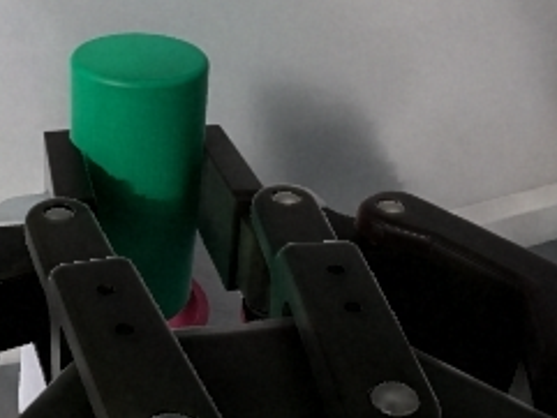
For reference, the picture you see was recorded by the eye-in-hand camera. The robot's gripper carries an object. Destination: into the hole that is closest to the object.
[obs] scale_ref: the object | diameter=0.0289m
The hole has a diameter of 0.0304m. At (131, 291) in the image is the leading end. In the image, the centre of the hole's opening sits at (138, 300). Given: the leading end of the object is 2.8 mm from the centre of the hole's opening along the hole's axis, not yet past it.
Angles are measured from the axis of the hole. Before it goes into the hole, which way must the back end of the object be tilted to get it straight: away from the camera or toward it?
The back end must be tilted 3° toward the camera.

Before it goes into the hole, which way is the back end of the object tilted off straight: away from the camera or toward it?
The back end is tilted 3° away from the camera.

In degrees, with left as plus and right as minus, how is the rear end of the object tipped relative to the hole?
+6°

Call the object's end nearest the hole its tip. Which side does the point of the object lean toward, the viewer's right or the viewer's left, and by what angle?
The viewer's right, 6°

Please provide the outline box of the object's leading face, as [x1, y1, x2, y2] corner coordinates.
[72, 257, 189, 331]

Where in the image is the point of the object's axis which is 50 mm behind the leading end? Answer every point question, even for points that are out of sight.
(138, 105)

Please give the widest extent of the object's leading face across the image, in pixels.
118 px

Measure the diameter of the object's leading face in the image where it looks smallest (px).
74 px

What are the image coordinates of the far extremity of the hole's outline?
(145, 262)

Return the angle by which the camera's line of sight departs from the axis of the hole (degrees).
47°

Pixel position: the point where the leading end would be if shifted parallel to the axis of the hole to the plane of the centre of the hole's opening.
(129, 300)

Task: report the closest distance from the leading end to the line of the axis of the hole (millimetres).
2.2 mm
